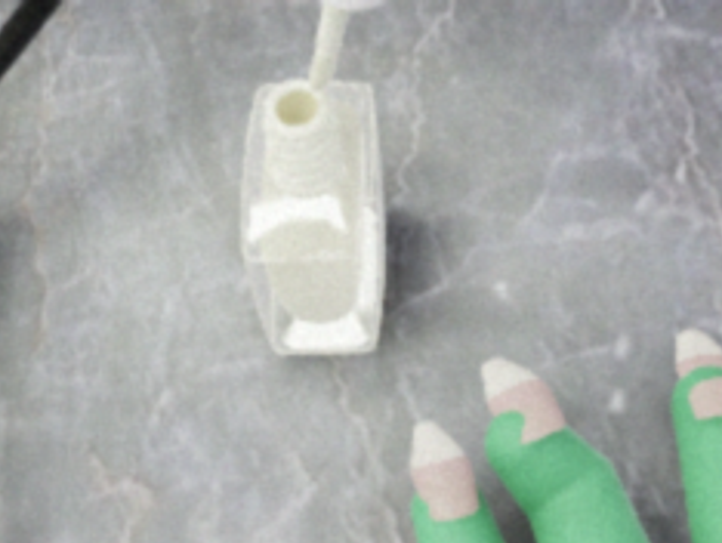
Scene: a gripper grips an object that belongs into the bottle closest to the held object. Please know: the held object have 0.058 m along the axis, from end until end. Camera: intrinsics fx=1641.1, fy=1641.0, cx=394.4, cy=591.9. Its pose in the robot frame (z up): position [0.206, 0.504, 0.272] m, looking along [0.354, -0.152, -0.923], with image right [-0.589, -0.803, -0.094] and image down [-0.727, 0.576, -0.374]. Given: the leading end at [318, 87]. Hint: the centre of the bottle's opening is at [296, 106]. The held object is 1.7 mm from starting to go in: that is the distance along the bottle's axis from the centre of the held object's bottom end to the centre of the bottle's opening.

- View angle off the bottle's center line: 39°
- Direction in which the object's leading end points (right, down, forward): [-0.19, 0.34, 0.92]
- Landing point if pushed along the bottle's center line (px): [319, 94]
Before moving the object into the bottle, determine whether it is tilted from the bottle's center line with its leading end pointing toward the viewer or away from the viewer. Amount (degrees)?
5° away
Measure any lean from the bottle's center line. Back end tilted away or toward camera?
toward
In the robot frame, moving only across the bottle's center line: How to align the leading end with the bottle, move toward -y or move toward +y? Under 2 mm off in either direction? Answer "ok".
+y
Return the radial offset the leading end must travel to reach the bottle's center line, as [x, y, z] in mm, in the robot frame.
[0.4, 4.1, 0.0]
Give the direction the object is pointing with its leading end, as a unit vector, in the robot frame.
[0.19, 0.21, -0.96]
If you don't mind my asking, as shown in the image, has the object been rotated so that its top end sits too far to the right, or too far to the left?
Its top end sits 16° too far to the right.
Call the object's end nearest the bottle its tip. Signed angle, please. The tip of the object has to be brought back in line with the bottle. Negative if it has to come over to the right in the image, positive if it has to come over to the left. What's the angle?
-16°
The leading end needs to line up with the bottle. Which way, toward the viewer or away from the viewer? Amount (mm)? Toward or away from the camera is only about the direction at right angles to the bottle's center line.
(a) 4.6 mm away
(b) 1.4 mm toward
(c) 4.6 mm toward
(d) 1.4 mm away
b
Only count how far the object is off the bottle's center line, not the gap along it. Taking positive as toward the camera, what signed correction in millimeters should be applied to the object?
+1.4 mm
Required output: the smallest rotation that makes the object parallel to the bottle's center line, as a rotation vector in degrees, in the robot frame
[-12, 11, 0]
